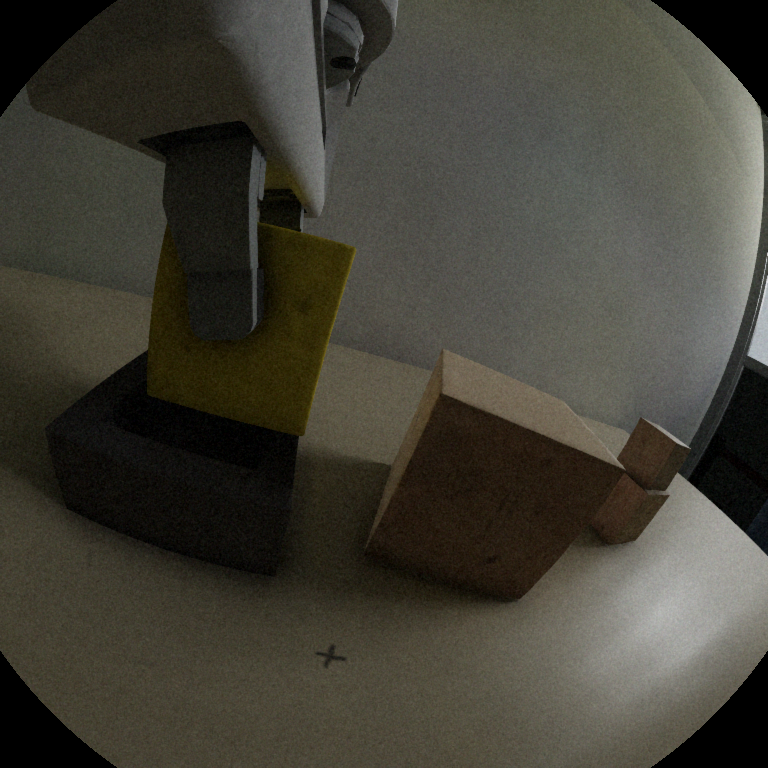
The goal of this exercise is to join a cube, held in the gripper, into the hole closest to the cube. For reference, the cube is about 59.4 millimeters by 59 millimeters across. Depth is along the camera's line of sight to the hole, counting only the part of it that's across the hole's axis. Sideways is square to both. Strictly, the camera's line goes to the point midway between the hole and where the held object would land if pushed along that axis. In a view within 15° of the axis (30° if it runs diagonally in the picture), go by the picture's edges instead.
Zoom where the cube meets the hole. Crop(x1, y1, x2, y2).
crop(30, 130, 450, 550)
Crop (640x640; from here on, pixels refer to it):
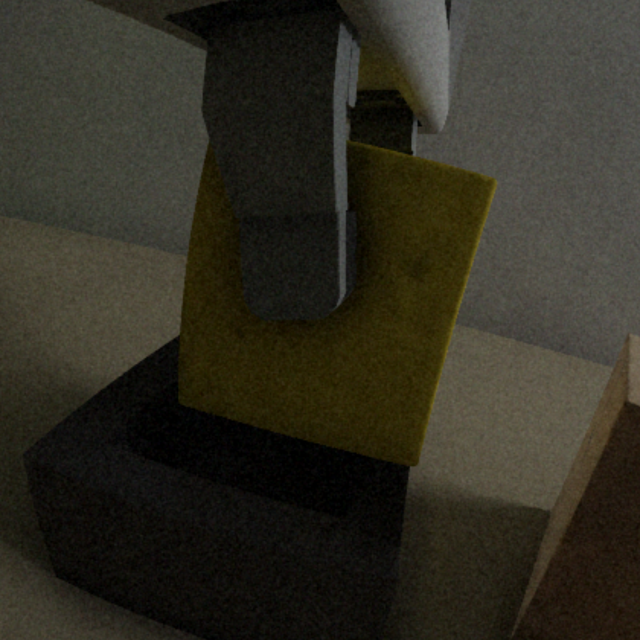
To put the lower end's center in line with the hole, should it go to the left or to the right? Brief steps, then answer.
Lower end at (322,387), hole at (258,418)
Gap along the axis ≈ 9.5 mm
Pushed straight in, it lands at (317,417)
Its miss has a component of 58.7 px to the right
Scale that way ≈ 3.51 px/mm
Offset = 58.7 / 3.51 = 16.7 mm
Final answer: Left
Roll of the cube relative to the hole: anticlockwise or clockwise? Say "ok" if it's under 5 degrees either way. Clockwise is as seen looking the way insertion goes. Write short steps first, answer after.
Across its lower end, its midline runs from (227,361) to (425,412)
Matched to the hole, that would run from (226,362) to (426,411)
So it's rolled about 1° clockwise
Final answer: ok
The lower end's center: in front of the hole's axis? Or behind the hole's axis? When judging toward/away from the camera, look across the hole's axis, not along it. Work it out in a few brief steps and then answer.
Lower end at (322,387), hole at (258,418)
Gap along the axis ≈ 9.5 mm
Pushed straight in, it lands at (317,417)
Its miss has a component of 10.0 px away from the viewer
Scale that way ≈ 1.83 px/mm
Offset = 10.0 / 1.83 = 5.5 mm
Final answer: Behind
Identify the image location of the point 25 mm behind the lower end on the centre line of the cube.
(338,299)
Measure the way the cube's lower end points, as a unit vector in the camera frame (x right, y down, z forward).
[-0.31, 0.89, 0.33]
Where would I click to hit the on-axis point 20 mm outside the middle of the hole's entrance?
(266,349)
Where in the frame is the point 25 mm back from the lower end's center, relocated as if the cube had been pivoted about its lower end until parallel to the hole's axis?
(340,300)
